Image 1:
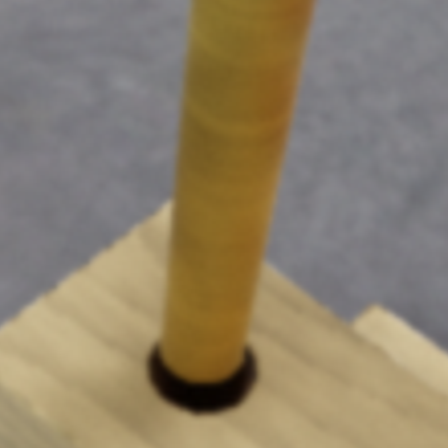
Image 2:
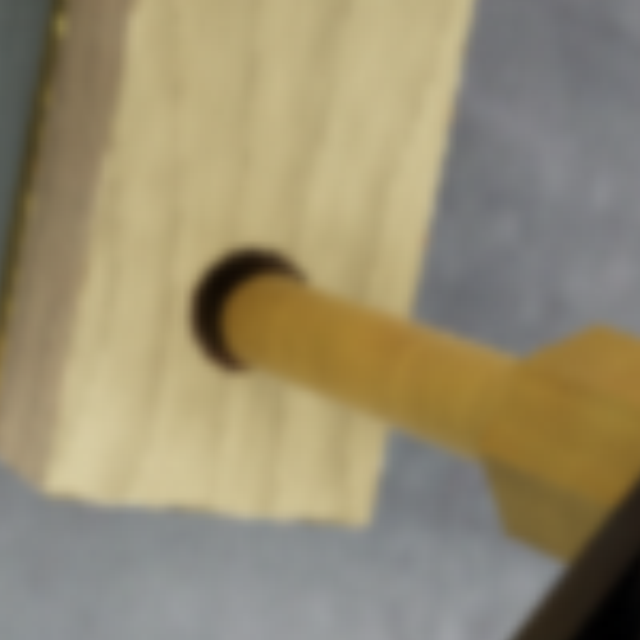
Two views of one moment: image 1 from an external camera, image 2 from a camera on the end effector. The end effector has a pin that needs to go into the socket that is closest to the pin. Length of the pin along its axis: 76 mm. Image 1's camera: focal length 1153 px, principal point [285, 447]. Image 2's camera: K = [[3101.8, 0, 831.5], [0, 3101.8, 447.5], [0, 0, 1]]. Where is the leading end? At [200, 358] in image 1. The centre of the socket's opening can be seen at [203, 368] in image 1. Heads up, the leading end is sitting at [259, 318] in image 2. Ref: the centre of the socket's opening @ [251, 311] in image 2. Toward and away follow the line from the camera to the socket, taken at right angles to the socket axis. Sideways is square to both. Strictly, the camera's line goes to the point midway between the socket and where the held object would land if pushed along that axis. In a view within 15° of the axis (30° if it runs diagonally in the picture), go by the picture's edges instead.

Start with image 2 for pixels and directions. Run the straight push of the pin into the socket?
No. Tilt the pin's rear end 3.1 deg toward the bottom of the picture, pivoting on its leading end. Then guide it straight in.
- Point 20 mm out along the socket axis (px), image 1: [219, 167]
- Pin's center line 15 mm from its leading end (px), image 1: [220, 221]
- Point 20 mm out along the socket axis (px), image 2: [380, 382]
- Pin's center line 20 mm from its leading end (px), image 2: [396, 371]
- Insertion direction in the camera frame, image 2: [-0.52, -0.24, 0.82]
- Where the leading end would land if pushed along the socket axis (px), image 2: [252, 314]
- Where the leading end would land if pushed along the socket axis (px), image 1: [199, 367]
